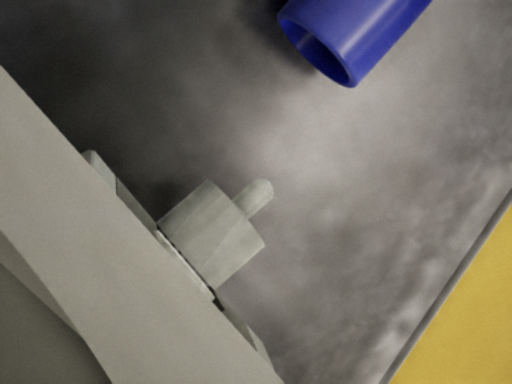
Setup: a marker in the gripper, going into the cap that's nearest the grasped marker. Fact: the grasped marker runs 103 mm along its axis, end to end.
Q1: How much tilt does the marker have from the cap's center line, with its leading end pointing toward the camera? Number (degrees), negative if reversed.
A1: -9

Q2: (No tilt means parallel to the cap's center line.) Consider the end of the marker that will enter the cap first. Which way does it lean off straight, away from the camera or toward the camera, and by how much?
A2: Away from the camera, 9°

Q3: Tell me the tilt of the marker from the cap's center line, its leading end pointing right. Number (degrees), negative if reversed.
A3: +7

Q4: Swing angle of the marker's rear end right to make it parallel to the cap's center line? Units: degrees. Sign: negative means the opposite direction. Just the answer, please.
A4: +7

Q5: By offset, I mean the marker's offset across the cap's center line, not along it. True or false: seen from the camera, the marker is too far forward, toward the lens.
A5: True

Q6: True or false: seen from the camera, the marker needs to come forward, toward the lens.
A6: False

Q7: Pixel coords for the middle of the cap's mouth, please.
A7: (315,52)

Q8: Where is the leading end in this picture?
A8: (270,183)

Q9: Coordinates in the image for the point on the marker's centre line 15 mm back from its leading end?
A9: (198,245)

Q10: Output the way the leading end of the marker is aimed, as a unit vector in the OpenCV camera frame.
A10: [0.75, -0.64, 0.15]

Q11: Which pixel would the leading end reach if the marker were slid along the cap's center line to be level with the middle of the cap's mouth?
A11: (360,83)
